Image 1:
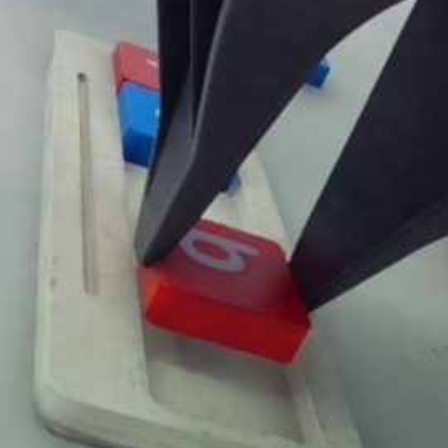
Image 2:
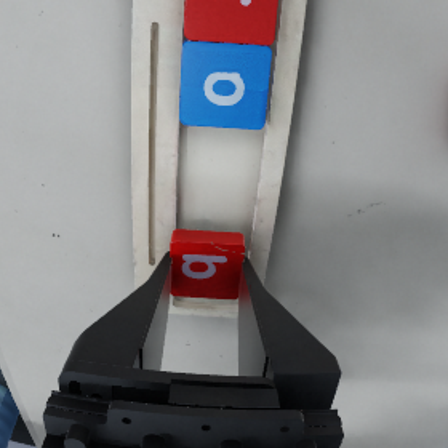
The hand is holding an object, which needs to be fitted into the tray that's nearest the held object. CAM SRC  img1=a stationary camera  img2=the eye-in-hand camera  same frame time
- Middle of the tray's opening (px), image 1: (204, 263)
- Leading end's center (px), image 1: (209, 298)
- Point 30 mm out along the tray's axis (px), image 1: (262, 148)
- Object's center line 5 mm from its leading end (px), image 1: (219, 278)
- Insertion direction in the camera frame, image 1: [-0.38, 0.84, 0.38]
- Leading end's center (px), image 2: (206, 259)
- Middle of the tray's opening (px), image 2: (214, 226)
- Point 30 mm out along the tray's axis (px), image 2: (212, 271)
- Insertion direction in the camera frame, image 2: [0.02, -0.43, 0.90]
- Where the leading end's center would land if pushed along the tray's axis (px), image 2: (206, 256)
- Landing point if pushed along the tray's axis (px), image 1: (204, 306)
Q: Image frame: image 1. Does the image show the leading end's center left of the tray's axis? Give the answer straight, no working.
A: No
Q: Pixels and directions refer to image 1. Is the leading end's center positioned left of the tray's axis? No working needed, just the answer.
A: No
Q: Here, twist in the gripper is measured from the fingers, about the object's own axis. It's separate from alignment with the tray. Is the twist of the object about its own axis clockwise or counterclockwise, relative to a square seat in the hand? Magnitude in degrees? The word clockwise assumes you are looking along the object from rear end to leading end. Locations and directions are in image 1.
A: 1° counterclockwise
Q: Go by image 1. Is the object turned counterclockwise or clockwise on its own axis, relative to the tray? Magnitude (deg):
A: 1° counterclockwise
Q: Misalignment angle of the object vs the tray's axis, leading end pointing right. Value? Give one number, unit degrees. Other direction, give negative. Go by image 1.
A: 0
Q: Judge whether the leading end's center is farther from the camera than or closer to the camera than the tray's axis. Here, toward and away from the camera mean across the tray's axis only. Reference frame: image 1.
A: Closer
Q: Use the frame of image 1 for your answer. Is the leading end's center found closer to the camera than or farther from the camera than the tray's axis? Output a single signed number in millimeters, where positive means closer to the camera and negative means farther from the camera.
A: 17
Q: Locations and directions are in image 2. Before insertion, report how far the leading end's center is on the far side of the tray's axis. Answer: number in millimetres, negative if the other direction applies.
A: 17
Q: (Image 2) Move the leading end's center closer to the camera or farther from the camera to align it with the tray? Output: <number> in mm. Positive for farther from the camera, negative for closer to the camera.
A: -17
